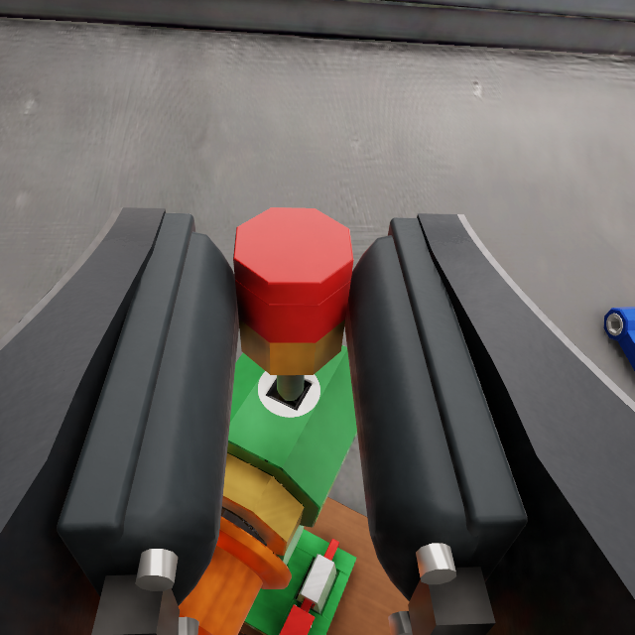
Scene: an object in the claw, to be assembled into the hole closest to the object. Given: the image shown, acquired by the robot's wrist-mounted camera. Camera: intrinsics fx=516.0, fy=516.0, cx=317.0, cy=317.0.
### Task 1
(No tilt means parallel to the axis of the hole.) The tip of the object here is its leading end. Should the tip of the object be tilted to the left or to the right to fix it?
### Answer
The tip should be tilted to the left.

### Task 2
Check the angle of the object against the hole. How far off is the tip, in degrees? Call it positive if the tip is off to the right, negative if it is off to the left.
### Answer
+4°

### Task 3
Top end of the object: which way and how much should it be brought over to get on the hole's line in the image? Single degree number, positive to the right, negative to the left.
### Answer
4°

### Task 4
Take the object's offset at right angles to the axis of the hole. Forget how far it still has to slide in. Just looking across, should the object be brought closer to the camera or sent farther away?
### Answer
farther away

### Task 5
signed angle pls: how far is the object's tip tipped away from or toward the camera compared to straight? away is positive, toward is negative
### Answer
-4°

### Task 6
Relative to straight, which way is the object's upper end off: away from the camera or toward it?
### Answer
Its upper end is off away from the camera.

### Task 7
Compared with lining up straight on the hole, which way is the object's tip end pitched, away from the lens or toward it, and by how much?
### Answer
Toward the lens, 4°
